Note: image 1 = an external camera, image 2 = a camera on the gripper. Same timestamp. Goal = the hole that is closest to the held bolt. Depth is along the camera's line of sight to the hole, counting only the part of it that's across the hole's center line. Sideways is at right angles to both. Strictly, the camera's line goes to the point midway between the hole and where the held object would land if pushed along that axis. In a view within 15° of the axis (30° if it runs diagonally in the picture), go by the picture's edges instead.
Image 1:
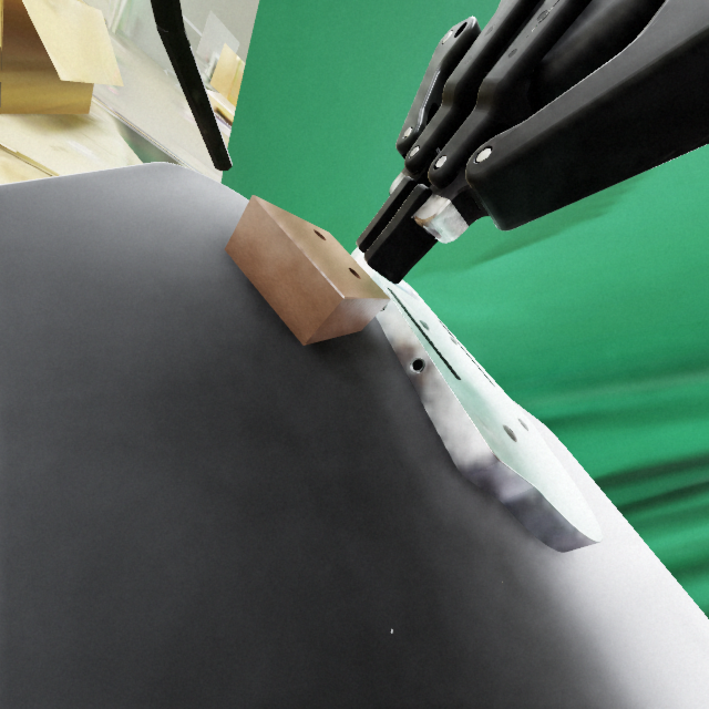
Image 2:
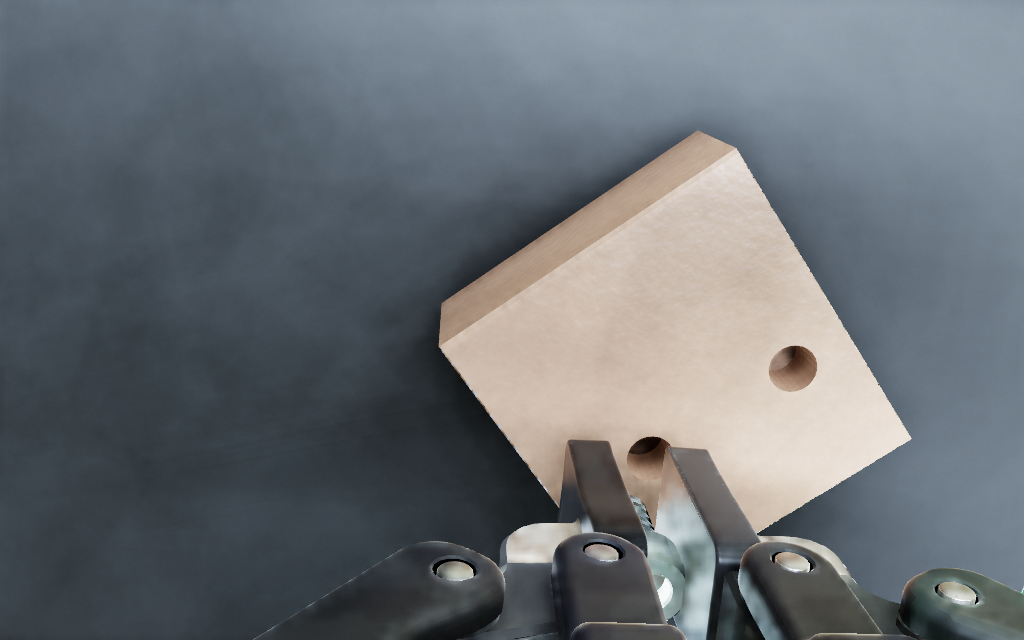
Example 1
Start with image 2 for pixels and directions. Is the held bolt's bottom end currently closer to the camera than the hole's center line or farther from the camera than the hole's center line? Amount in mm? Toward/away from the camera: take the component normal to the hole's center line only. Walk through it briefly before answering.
Image 2: leading end at [624, 514], hole at [650, 458]
Image 1: leading end at [377, 271], hole at [354, 273]
Let g be the gap along the axis, d the offset away from image 2's camera, and s the offset to the right in image 2
s ≈ -7.8 mm
In image 2 it looks 7.1 mm out along the axis: 0.45 g + 0.89 d + 0.04 s = 7.1
In image 1 it looks 8.7 mm out along the axis: 0.98 g + 0.17 d + 0.12 s = 8.7
Solving: g = 9.2 mm, d = 3.7 mm
So: farther, 3.7 mm

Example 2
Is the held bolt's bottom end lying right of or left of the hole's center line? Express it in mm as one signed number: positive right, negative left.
-7.8

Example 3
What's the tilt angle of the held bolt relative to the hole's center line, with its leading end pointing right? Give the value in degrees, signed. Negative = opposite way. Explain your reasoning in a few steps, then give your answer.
Leading end at [624, 514]
10 mm back along its center line: [634, 543]
If it were straight, that would be at [634, 543]
The difference has a component of 0.0 px right
At about 6.08 px/mm, that's 0.0 / 6.08 = 0.0 mm
Its tail end leans asin(0.0 / 10) = 0° that way
So: 0
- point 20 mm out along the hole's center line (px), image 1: [380, 242]
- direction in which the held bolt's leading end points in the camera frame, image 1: [-0.64, 0.63, 0.44]
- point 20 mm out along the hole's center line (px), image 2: [673, 510]
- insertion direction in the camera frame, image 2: [-0.05, -0.29, 0.96]
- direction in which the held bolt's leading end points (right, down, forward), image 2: [-0.05, -0.28, 0.96]
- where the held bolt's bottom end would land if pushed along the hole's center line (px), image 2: [616, 490]
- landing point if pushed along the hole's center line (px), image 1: [366, 284]

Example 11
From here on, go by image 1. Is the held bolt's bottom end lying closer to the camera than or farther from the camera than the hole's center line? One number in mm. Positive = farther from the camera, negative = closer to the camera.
-1.3

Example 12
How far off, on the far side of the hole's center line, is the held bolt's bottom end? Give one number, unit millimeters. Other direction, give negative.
-1.3
